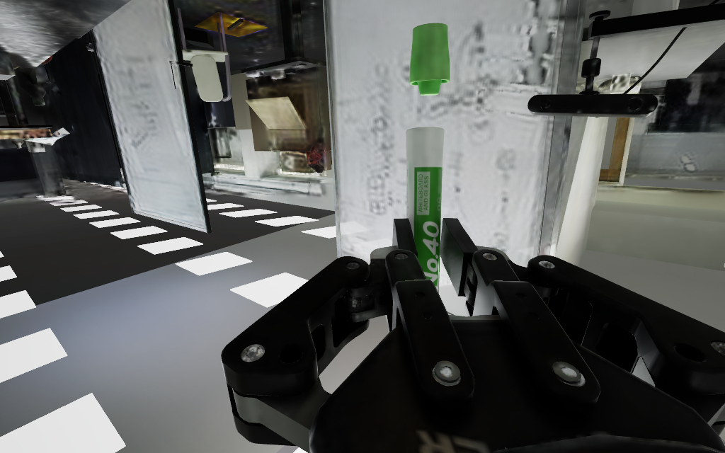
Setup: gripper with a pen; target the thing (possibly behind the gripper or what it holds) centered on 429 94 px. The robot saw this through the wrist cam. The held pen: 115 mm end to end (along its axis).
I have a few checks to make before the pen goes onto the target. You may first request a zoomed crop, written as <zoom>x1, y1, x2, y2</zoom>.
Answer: <zoom>360, 80, 490, 210</zoom>
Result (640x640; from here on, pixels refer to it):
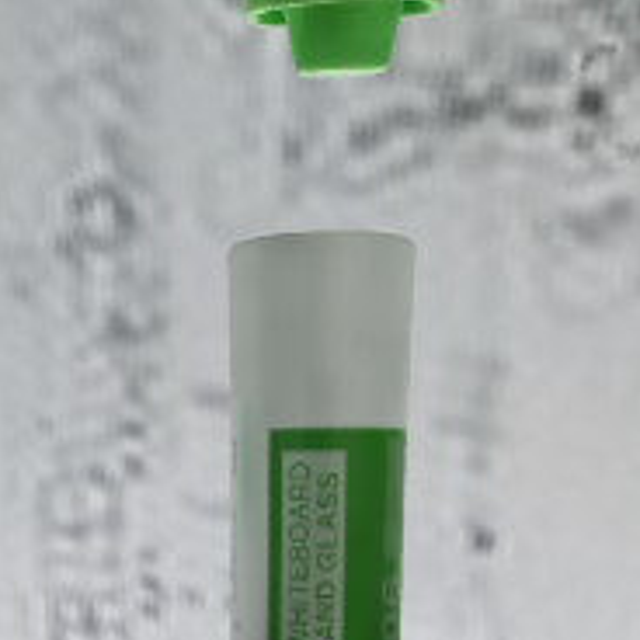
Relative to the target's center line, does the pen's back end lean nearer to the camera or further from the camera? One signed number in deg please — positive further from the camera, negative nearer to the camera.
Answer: -9
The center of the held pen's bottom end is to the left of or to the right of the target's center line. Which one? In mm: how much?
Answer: left, 1.8 mm
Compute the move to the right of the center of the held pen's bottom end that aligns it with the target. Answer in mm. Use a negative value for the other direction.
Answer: +1.8
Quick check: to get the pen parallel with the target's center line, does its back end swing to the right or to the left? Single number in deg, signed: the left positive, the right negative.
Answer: 0
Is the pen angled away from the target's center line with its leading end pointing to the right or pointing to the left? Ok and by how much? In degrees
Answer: 0°
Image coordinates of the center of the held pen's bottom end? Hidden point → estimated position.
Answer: (320, 243)
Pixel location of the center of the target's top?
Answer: (342, 73)
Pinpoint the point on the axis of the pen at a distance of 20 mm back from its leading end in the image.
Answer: (317, 448)
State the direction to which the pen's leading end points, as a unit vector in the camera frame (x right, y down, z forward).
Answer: [-0.01, -0.99, -0.13]
